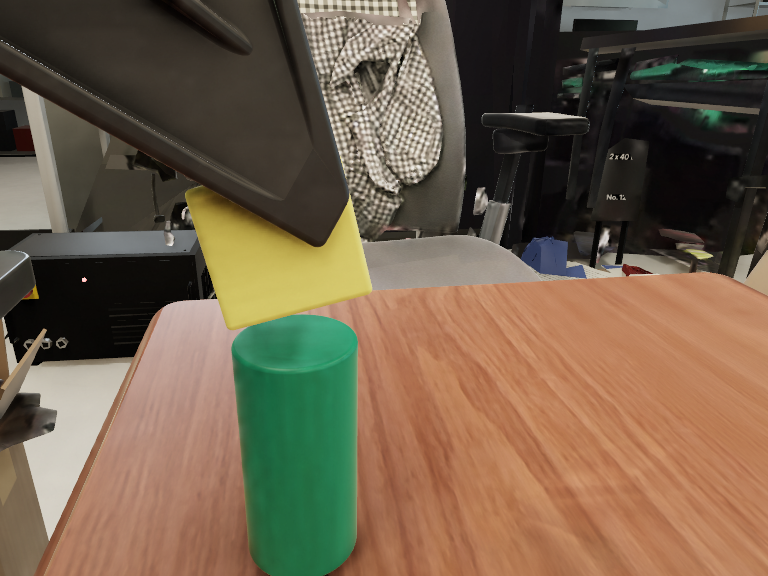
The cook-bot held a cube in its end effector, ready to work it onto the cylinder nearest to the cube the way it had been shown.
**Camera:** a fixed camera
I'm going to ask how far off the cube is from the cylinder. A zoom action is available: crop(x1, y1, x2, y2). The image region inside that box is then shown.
crop(180, 190, 420, 430)
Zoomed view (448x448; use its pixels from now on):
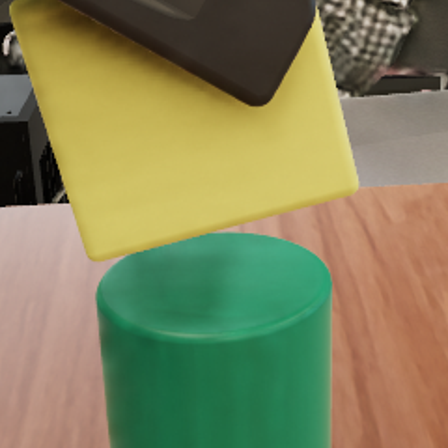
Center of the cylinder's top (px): (215, 277)
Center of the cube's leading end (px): (227, 199)
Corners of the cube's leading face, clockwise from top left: (116, 202), (338, 144), (362, 195), (87, 268)
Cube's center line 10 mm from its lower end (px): (204, 119)
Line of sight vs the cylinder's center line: 63°
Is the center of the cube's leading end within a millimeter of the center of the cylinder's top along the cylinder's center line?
No
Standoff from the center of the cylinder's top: 0.011 m
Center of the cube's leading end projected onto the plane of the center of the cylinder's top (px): (231, 284)
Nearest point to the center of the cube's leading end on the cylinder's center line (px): (211, 193)
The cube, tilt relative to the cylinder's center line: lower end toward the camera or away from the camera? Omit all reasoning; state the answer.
Toward
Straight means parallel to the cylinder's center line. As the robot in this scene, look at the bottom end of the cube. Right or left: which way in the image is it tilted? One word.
right
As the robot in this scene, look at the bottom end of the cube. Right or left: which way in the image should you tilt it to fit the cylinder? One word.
left
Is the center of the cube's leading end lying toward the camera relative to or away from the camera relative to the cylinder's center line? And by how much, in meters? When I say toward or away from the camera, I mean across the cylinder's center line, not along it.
Toward, 0.002 m
